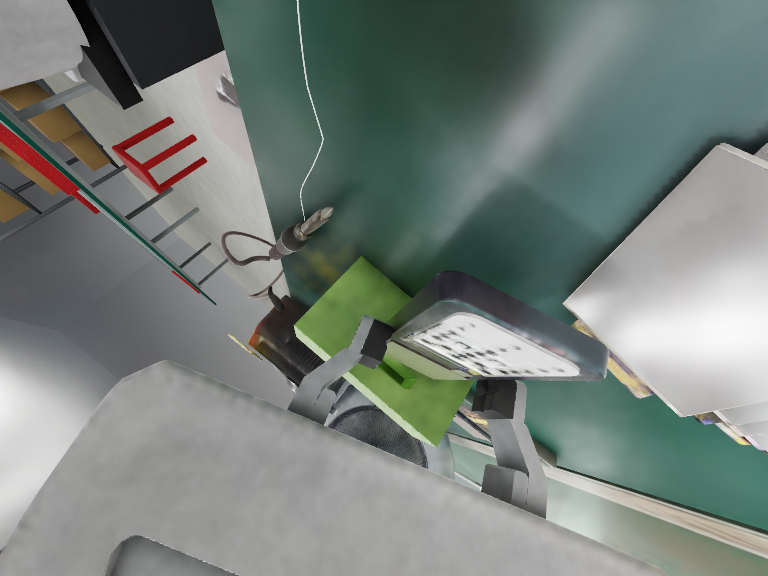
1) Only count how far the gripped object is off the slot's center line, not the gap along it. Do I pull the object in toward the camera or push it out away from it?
Pull it in toward the camera, 13.4 mm.
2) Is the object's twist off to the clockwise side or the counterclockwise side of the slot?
counterclockwise
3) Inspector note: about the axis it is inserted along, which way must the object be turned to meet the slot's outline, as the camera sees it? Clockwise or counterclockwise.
clockwise
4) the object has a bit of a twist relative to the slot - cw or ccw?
ccw
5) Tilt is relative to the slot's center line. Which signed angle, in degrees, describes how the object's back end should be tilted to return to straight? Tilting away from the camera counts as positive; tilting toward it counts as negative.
+4°
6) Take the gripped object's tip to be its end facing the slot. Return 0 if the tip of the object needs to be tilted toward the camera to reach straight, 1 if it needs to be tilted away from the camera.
0
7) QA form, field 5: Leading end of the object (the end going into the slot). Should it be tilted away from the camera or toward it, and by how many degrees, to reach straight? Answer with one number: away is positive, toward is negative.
-4°
